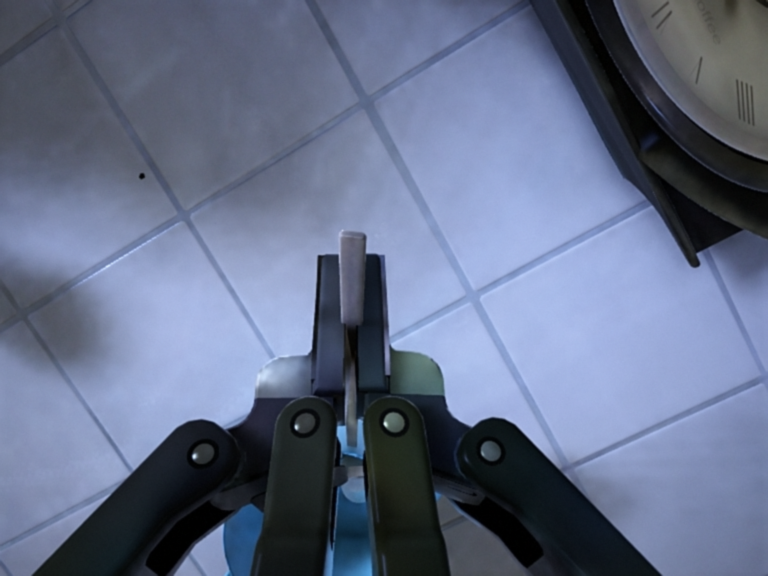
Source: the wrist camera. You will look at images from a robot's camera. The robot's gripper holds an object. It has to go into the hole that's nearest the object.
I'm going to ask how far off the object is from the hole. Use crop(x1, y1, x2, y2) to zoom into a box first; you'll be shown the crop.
crop(300, 380, 400, 480)
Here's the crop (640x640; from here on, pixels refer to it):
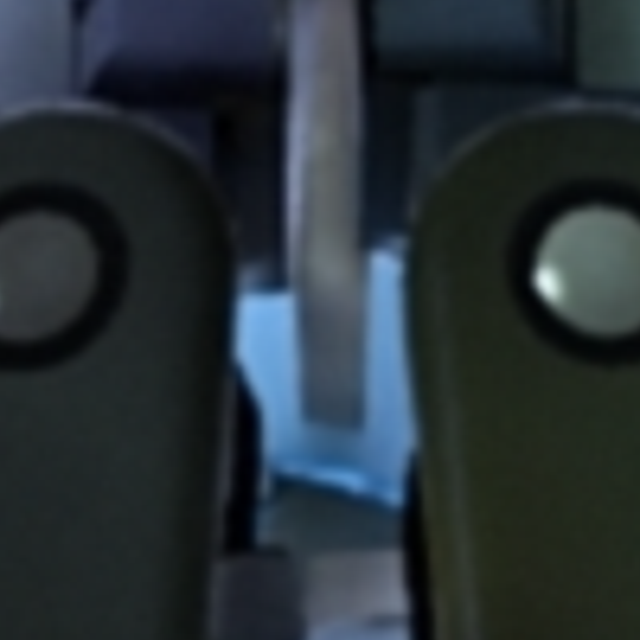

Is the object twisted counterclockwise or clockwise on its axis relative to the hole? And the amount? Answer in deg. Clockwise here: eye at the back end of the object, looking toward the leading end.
clockwise, 9°

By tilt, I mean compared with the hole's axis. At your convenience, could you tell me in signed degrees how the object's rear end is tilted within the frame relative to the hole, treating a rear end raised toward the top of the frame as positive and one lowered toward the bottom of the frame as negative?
-5°

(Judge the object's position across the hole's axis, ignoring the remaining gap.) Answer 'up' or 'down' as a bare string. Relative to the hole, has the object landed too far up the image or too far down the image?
up

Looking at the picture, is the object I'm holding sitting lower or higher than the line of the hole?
higher

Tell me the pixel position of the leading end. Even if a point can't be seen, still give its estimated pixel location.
(332, 421)

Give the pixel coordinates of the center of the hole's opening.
(362, 587)

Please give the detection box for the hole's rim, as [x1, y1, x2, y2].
[307, 549, 417, 627]

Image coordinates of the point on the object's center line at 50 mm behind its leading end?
(333, 248)

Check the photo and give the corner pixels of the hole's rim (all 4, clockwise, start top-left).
(307, 554), (416, 549), (417, 622), (308, 627)

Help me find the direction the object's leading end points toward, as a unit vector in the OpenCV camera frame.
[-0.05, 0.46, 0.89]

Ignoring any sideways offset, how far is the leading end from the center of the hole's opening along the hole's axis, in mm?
Hard to tell from nearly end-on: probably 4 to 32 mm. A side view would help.

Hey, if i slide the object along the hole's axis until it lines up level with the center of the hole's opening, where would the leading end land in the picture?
(352, 503)

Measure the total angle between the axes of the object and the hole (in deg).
6°
